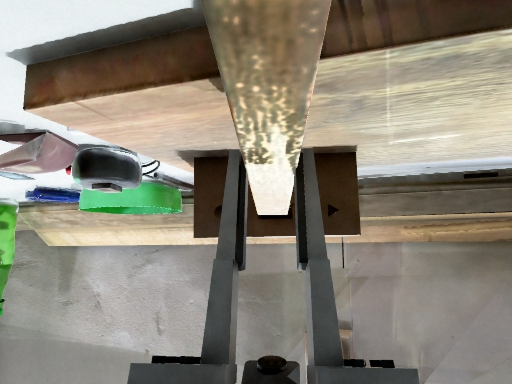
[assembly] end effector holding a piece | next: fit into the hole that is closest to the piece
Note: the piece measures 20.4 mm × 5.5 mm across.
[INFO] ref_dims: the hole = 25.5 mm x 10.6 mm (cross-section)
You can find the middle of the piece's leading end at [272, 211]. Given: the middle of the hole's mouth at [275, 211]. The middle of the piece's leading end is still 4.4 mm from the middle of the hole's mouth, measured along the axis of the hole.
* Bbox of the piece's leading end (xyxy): [257, 207, 287, 215]
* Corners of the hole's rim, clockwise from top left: [257, 204], [294, 203], [294, 218], [257, 219]
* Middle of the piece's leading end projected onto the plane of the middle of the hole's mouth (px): [272, 211]

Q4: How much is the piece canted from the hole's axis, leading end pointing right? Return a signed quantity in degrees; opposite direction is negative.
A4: -1.2

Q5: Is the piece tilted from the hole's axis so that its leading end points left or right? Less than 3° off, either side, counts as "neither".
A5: neither

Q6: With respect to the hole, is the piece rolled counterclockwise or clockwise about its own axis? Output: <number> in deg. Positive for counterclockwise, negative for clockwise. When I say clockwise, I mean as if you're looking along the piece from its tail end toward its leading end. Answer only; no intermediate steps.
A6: -1.2

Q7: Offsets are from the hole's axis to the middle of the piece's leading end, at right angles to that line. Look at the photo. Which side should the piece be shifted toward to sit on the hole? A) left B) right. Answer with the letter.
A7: B

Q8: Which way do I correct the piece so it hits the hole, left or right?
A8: right

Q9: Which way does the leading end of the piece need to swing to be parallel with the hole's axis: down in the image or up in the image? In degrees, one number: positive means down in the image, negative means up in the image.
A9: -5.6

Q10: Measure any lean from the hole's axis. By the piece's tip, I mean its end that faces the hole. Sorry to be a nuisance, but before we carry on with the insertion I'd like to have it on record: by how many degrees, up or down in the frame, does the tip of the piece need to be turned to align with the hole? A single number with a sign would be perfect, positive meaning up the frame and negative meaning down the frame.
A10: +5.6°
